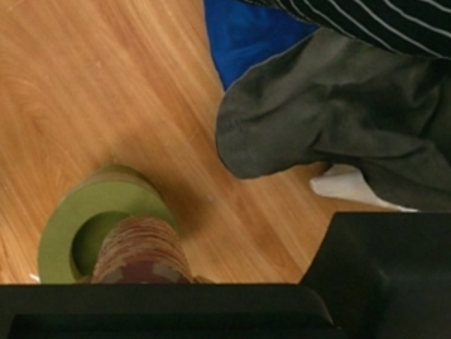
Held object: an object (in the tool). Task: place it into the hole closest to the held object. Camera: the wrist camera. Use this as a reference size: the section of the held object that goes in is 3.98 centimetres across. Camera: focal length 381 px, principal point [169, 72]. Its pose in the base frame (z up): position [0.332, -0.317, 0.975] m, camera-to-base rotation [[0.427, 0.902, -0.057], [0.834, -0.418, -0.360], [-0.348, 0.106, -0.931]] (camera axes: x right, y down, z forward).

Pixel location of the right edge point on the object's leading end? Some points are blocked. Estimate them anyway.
[181, 249]

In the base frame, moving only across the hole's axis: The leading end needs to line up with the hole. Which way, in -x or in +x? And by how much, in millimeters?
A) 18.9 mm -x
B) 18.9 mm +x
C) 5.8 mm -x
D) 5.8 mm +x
C

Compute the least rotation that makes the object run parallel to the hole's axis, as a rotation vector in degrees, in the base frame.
[-4, 2, -1]

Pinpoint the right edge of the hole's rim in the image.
[152, 245]

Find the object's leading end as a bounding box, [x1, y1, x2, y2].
[100, 215, 181, 301]

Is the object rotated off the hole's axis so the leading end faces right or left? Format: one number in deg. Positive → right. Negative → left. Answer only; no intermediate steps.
4.3

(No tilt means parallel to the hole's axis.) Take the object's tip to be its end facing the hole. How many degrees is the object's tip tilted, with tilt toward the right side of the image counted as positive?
4.3°

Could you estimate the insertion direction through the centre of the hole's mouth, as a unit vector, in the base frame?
[0.00, -0.54, -0.84]

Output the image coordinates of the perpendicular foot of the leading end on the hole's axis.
[111, 260]

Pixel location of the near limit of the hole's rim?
[105, 211]

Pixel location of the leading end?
[141, 257]

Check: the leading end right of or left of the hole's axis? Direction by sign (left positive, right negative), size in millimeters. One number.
-14.1

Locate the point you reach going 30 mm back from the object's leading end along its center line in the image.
[142, 282]

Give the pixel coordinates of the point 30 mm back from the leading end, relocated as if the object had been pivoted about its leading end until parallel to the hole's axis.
[147, 283]

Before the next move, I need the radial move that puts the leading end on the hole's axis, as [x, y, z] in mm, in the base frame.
[-5.8, -10.9, 7.0]

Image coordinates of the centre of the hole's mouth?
[111, 253]

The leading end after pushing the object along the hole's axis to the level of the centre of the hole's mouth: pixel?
[140, 251]
